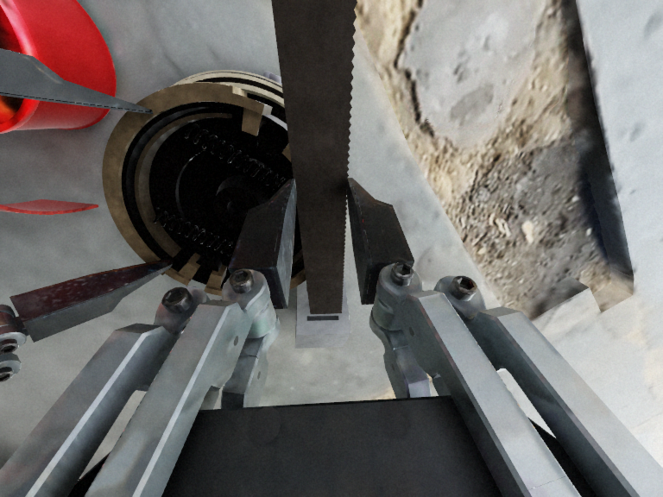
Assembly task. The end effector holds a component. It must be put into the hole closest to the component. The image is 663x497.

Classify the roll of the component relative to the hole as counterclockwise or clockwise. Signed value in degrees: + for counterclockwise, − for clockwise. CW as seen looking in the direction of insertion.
-2
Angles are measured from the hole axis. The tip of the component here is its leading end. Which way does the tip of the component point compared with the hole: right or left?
Right
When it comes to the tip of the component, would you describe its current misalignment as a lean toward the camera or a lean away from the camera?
Toward
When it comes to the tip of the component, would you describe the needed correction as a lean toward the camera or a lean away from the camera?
Away
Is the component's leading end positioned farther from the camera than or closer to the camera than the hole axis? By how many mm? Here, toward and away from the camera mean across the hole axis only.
Closer, 2.4 mm
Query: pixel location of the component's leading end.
(326, 313)
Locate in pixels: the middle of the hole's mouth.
(322, 318)
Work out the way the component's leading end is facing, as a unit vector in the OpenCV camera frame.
[0.00, 0.73, 0.69]
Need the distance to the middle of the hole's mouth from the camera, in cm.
21.1 cm
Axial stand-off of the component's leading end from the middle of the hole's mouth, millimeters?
18.7 mm
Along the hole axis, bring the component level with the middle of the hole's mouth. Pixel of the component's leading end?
(323, 321)
